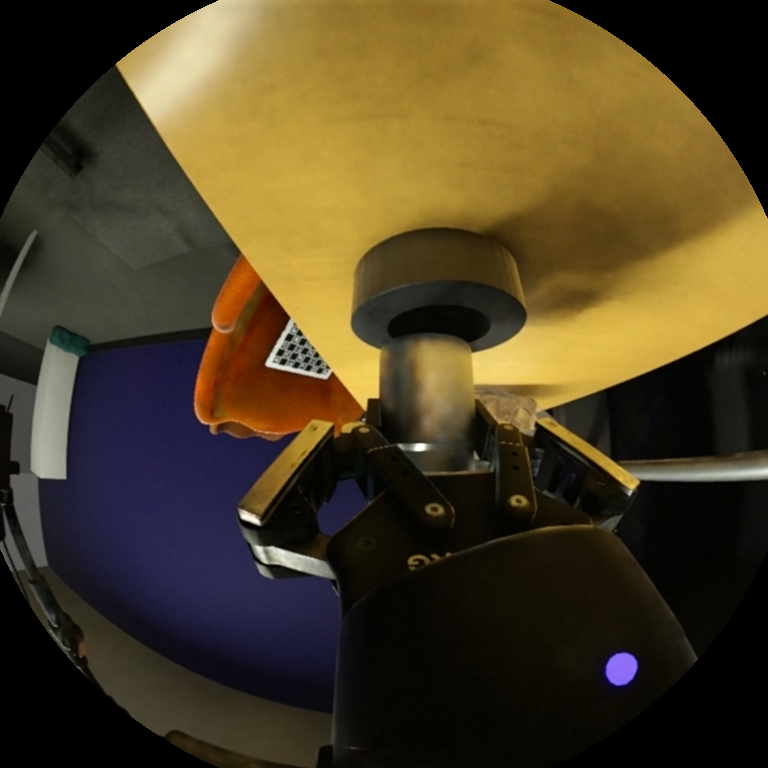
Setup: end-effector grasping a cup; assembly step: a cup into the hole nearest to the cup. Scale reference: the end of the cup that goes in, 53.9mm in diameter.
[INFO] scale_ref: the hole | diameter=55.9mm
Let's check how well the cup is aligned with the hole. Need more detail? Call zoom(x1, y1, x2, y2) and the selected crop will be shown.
zoom(280, 280, 530, 530)
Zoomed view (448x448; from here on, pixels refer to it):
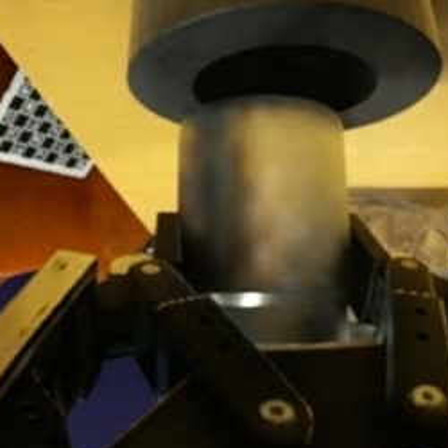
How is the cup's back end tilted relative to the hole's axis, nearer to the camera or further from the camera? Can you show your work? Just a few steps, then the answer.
If it were straight, the cup would be seen about 69° from end-on
It's seen about 74° from end-on
Its back end leans 74 - 69 = 5° further from the camera, so its leading end points nearer to the camera
Answer: further
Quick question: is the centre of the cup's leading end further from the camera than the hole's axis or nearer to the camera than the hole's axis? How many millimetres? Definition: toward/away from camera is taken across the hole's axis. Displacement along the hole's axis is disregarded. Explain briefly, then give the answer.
Leading end at (260, 116), hole at (285, 89)
Gap along the axis ≈ 2.5 mm
Pushed straight in, it lands at (260, 108)
Its miss has a component of 18.8 px further from the camera
Scale that way ≈ 1.23 px/mm
Offset = 18.8 / 1.23 = 15.3 mm
Answer: further, 15.3 mm
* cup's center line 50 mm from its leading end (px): (263, 271)
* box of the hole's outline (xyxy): [191, 44, 378, 121]
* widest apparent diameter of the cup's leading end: 149 px
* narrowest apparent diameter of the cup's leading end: 42 px
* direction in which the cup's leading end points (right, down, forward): [0.00, -0.99, 0.14]
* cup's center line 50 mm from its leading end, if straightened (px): (263, 271)
